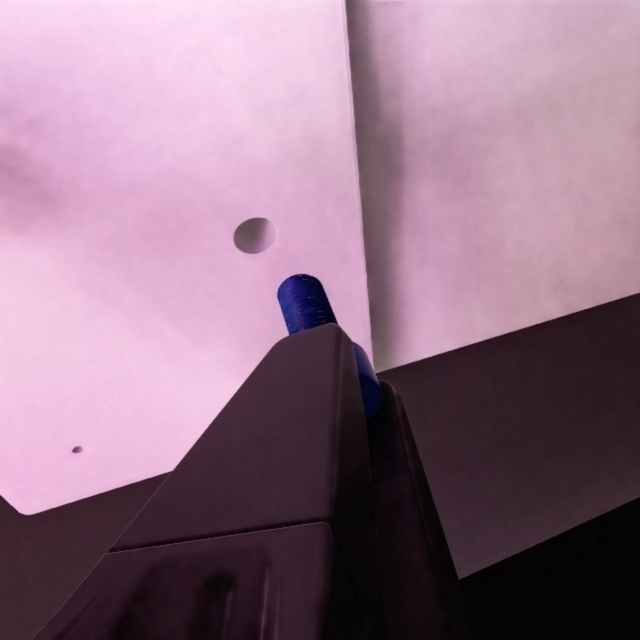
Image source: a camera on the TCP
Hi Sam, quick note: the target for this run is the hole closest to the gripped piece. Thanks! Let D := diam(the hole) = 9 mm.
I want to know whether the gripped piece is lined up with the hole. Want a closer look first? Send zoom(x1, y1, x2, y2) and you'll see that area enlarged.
zoom(180, 130, 400, 350)
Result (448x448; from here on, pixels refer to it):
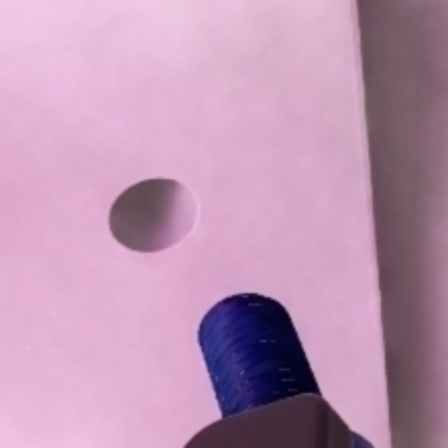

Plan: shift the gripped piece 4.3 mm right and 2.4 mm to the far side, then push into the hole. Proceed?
No. That move goes the wrong way. Tilt the gripped piece's back end 7.4° to the far side, pivoting on its leading end. Move the gripped piece 4.3 mm left and 2.4 mm to the far side. Then push it straight in.
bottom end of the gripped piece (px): x=244, y=328
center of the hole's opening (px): x=154, y=216
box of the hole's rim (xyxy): [110, 179, 198, 252]
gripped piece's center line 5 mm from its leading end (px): x=256, y=362
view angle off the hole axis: 38.7°
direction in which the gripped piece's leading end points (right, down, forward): [-0.23, -0.61, 0.76]
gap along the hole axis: 21.8 mm
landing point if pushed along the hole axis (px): x=188, y=184
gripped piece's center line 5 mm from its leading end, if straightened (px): x=259, y=367
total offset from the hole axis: 4.9 mm
